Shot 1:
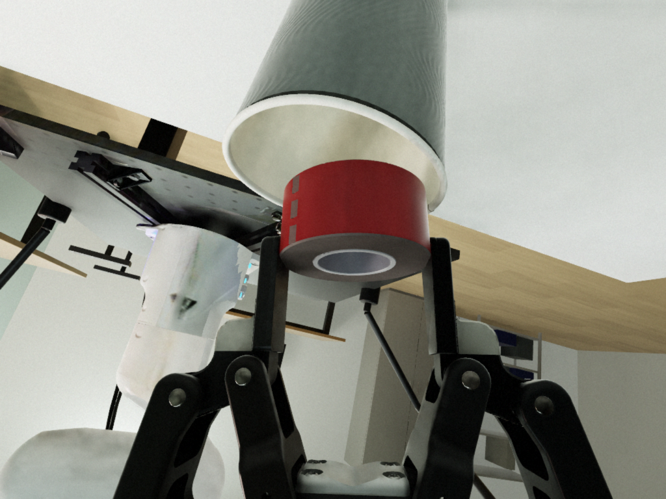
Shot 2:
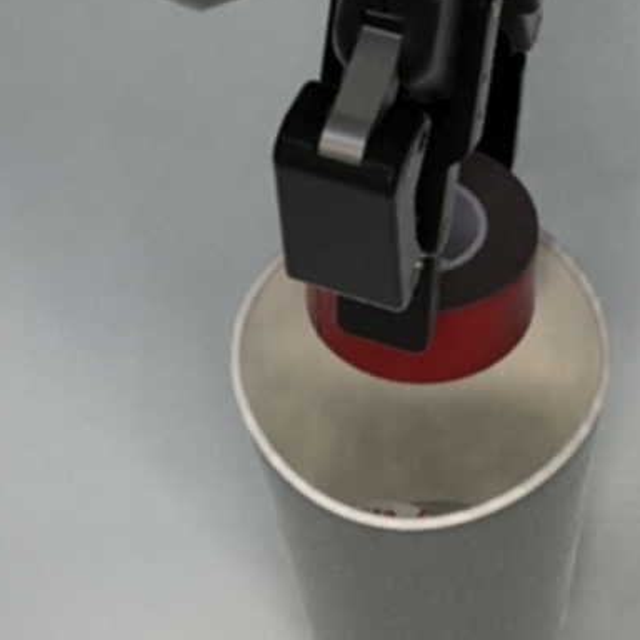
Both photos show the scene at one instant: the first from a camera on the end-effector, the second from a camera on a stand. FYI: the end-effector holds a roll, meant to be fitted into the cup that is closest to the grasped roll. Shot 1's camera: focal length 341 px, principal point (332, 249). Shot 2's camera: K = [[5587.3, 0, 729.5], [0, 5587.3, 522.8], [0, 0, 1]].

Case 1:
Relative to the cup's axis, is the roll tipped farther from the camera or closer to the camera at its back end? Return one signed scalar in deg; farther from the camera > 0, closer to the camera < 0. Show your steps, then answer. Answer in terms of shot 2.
If it were straight, the roll would be seen about 30° from end-on
It's seen about 41° from end-on
Its back end leans 41 - 30 = 11° farther from the camera, so its leading end points closer to the camera
=> +11
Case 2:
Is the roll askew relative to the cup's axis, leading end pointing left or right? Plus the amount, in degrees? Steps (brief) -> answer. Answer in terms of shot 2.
Leading end at (419, 297)
10 mm back along its center line: (420, 269)
If it were straight, that would be at (418, 275)
The difference has a component of 2.3 px right
At about 4.39 px/mm, that's 2.3 / 4.39 = 0.5 mm
Its back end leans asin(0.5 / 10) = 3° that way, so its leading end points left
=> left, 3°
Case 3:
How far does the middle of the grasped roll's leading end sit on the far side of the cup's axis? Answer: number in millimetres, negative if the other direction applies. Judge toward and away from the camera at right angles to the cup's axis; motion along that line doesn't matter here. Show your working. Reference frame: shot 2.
Shot 2: leading end at (419, 297), cup at (420, 358)
Shot 1: leading end at (353, 199), cup at (332, 180)
Let g be the gap along the axis, d the offset away from shot 2's camera, and s the offset to the right in shot 2
s ≈ 0.5 mm
In shot 2 it looks 13.8 mm out along the axis: 0.49 g + 0.87 d = 13.8
In shot 1 it looks 5.1 mm out along the axis: 0.87 g - 0.26 d + 0.41 s = 5.1
Solving: g = 8.9 mm, d = 10.9 mm
=> +10.9
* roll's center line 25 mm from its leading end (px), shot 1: (353, 262)
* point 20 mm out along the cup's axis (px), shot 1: (321, 225)
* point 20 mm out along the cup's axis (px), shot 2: (418, 314)
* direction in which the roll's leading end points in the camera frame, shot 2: [-0.06, 0.62, 0.78]
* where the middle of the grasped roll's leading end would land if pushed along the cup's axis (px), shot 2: (420, 316)
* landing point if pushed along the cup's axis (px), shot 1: (357, 179)
